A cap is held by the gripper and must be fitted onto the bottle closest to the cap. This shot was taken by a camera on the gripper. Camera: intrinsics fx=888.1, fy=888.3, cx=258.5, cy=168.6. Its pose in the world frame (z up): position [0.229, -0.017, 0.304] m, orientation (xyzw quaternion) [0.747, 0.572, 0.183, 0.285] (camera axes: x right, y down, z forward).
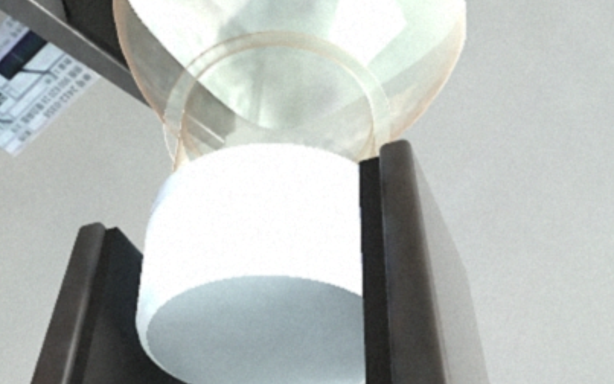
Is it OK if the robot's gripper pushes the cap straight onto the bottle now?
No. Swing the cap's back end 10° to the near side, pivoting on its leading end. Then push it straight on.
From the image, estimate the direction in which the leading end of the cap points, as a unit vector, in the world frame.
[-0.17, 0.02, -0.98]
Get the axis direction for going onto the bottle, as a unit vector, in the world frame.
[0.00, 0.00, -1.00]
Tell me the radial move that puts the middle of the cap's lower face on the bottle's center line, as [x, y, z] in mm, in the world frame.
[-0.1, -0.1, 0.0]
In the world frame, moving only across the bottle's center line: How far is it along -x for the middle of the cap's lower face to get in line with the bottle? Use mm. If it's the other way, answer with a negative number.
0
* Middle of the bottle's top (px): (272,209)
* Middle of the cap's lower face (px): (273,225)
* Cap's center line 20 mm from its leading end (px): (270,341)
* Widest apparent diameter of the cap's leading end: 245 px
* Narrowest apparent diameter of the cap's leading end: 149 px
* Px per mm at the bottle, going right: 6.4
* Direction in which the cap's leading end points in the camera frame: [0.03, -0.76, 0.65]
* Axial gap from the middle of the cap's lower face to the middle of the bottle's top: 3 mm
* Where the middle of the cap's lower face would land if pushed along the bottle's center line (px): (273,210)
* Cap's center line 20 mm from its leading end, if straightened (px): (267,326)
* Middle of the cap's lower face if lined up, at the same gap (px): (271,224)
